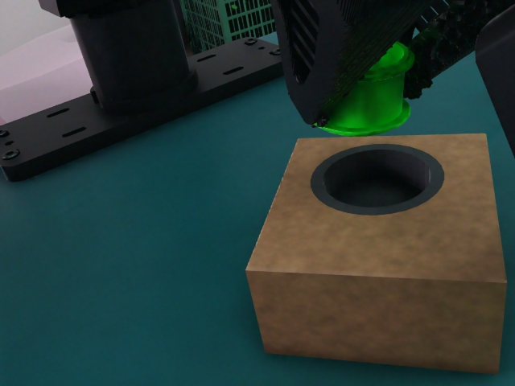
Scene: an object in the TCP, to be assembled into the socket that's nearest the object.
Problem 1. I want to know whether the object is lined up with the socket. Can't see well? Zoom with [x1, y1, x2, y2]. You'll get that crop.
[230, 0, 470, 240]
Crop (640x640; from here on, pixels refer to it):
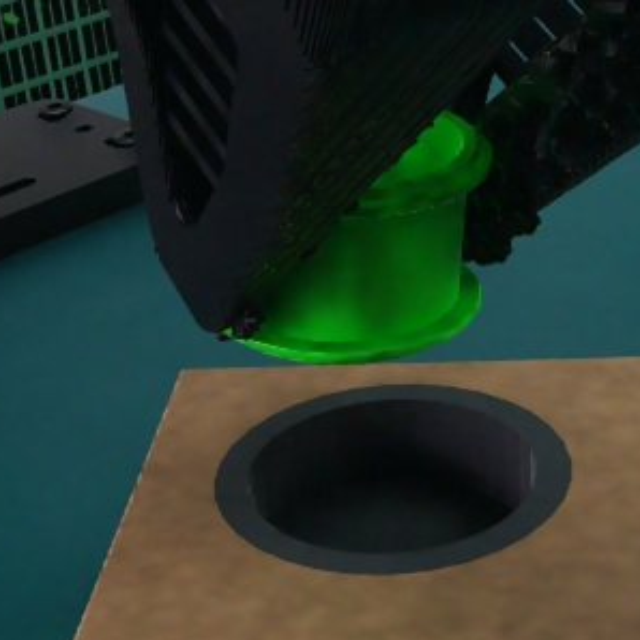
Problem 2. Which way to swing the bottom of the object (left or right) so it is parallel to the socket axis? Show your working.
Bottom at (338, 306)
10 mm back along its center line: (340, 232)
If it were straight, that would be at (332, 232)
The difference has a component of 8.4 px right
At about 8.34 px/mm, that's 8.4 / 8.34 = 1.0 mm
Its back end leans asin(1.0 / 10) = 6° that way, so its bottom points left
So: Right
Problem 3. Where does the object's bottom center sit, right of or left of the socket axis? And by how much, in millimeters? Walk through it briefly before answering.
Bottom at (338, 306), socket at (388, 470)
Gap along the axis ≈ 19.8 mm
Pushed straight in, it lands at (349, 440)
Its miss has a component of 36.5 px left
Scale that way ≈ 7.82 px/mm
Offset = 36.5 / 7.82 = 4.7 mm
So: Left, 4.7 mm
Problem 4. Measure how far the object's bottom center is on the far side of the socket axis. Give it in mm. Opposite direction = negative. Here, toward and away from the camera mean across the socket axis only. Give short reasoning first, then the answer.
Bottom at (338, 306), socket at (388, 470)
Gap along the axis ≈ 19.8 mm
Pushed straight in, it lands at (349, 440)
Its miss has a component of 33.4 px away from the camera
Scale that way ≈ 4.06 px/mm
Offset = 33.4 / 4.06 = 8.2 mm
So: 8.2
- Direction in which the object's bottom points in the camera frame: [0.07, 0.82, 0.56]
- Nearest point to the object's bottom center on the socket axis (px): (379, 332)
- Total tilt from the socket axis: 6°
